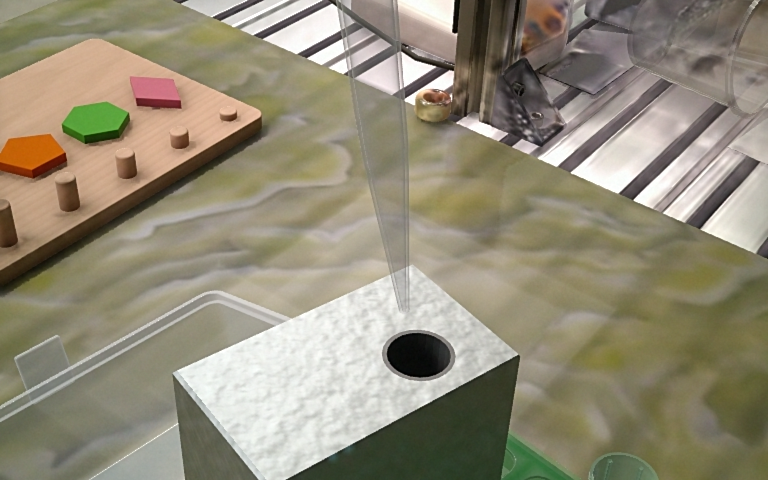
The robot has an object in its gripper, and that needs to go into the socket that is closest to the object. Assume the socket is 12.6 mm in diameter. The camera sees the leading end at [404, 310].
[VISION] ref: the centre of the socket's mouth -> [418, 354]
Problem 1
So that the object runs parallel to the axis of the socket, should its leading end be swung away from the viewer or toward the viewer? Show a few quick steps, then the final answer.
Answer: If it were straight, the object would be seen about 49° from end-on
It's seen about 52° from end-on
Its top leans 52 - 49 = 3° away from the viewer, so its leading end points toward the viewer
Answer: away
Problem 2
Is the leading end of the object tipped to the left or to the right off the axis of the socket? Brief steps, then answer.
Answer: Leading end at [404, 310]
50 mm back along its center line: [375, 76]
If it were straight, that would be at [419, 82]
The difference has a component of 43.8 px to the left
At about 6.04 px/mm, that's 43.8 / 6.04 = 7.3 mm
Its top leans asin(7.3 / 50) = 8° that way, so its leading end points to the right
Answer: right
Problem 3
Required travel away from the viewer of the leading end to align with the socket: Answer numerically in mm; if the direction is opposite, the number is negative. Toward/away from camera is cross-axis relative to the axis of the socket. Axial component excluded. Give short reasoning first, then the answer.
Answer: Leading end at [404, 310], socket at [418, 354]
Gap along the axis ≈ 9.6 mm
Pushed straight in, it lands at [402, 346]
Its miss has a component of 6.8 px away from the viewer
Scale that way ≈ 3.5 px/mm
Offset = 6.8 / 3.5 = 1.9 mm
Answer: -1.9
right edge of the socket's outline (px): [450, 357]
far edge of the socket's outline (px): [420, 332]
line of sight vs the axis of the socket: 46°
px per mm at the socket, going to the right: 5.1
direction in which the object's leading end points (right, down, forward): [0.11, 0.82, 0.57]
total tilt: 9°
